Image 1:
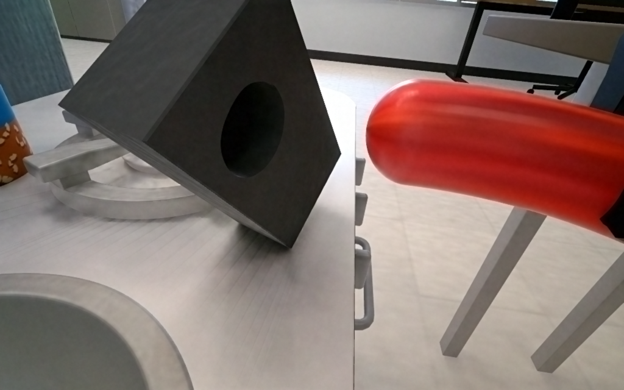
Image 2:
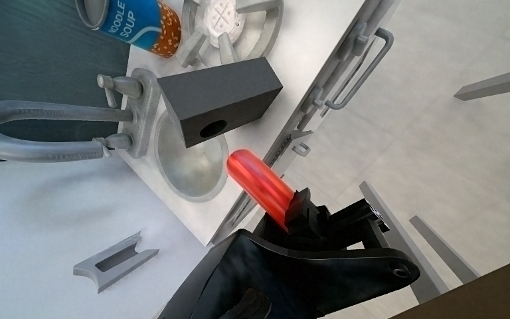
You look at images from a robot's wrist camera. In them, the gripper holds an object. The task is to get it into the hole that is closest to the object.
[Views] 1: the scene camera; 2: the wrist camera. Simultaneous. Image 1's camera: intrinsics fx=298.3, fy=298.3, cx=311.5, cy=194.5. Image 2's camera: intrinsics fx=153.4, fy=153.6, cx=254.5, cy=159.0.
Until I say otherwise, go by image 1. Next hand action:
Swing the object's tail end 3 deg toward the top of the picture and 15 deg nearer to the camera, pivoting on its leading end. Shift the object 11.9 mm toward the bottom of the picture and 5.0 mm nearer to the camera. Then guide it straight in.
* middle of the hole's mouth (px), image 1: x=256, y=131
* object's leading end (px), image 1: x=369, y=116
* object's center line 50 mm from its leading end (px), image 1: x=575, y=185
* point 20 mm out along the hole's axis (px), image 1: x=316, y=150
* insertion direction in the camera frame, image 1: [-0.85, -0.34, 0.40]
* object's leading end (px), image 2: x=231, y=154
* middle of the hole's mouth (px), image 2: x=213, y=129
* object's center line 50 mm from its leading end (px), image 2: x=276, y=198
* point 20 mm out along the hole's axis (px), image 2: x=224, y=148
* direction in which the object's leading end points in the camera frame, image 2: [-0.71, -0.70, 0.03]
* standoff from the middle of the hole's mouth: 29.3 mm
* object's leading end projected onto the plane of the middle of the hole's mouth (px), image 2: x=213, y=122
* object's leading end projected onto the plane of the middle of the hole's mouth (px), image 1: x=276, y=93

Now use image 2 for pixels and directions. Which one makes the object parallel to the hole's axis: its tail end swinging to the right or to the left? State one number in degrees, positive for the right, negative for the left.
-15
